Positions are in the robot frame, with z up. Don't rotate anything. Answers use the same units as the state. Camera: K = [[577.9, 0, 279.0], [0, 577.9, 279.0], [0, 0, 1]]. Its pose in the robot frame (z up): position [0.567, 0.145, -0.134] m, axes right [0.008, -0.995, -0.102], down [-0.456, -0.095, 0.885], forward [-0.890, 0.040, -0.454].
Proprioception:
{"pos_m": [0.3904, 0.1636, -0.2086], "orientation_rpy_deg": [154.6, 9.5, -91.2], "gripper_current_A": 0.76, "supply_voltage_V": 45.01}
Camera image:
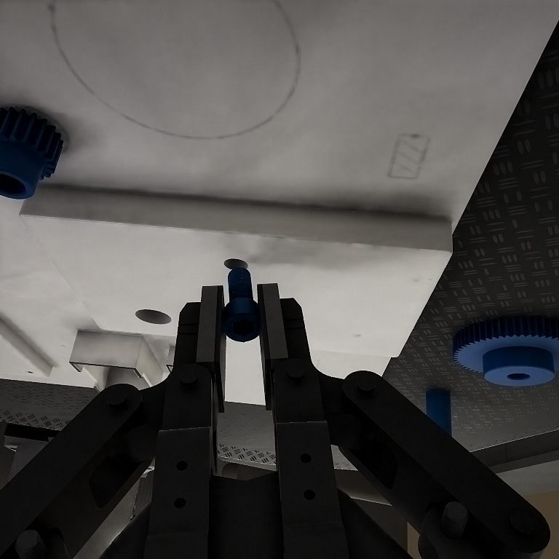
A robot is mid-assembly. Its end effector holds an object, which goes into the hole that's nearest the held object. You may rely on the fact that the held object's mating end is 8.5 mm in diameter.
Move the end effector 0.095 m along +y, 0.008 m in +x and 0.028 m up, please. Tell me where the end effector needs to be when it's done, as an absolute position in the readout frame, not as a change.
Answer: [0.3984, 0.2586, -0.1806]
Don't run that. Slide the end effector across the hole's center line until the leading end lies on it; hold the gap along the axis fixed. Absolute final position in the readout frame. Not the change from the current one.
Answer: [0.3859, 0.1659, -0.2086]
